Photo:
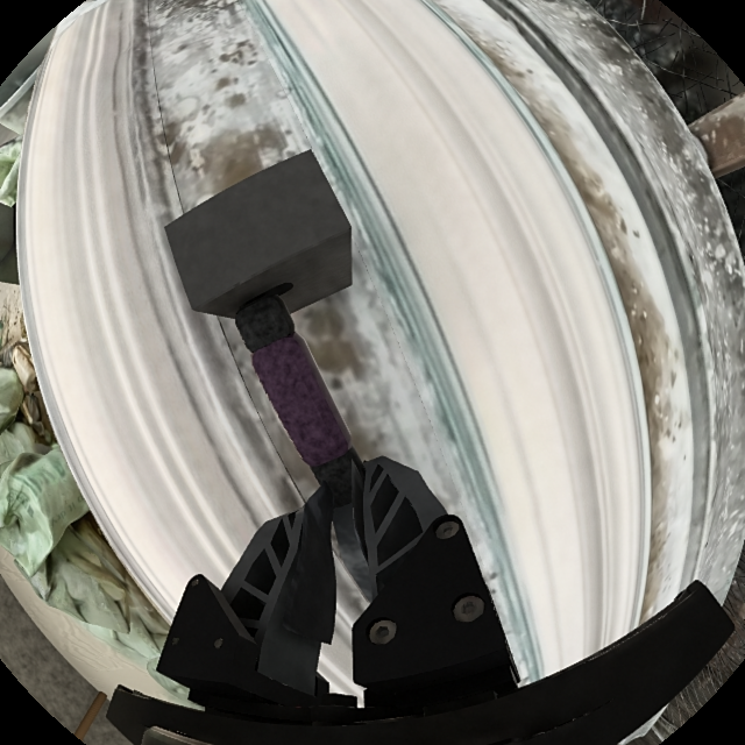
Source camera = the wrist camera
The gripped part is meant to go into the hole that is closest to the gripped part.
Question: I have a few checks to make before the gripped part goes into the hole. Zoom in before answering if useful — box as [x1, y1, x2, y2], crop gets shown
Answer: [120, 260, 360, 500]
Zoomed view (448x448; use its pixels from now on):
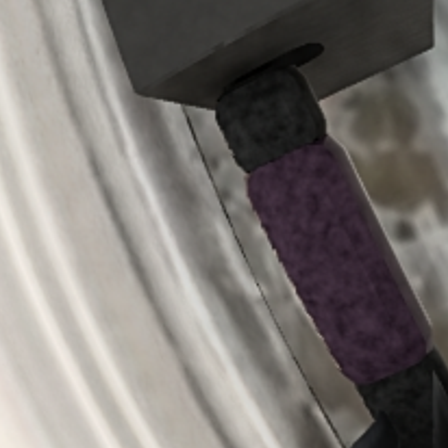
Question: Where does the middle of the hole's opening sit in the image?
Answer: (274, 69)
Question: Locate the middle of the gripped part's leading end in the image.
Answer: (252, 77)
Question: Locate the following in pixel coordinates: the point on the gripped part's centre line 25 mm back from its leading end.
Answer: (309, 201)
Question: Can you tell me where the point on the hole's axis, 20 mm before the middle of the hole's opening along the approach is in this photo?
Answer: (317, 164)
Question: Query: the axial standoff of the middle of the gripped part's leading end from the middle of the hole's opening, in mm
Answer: 0.9
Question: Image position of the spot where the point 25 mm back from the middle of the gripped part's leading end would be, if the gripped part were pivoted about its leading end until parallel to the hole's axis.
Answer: (308, 202)
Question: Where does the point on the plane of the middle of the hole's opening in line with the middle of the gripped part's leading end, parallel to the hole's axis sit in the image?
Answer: (250, 73)
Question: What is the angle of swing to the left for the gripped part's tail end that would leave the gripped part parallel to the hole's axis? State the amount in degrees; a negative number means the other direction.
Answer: 0
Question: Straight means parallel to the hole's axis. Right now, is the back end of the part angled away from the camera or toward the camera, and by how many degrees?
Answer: Away from the camera, 7 degrees
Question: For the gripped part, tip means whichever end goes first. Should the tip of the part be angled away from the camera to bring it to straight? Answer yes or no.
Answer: yes
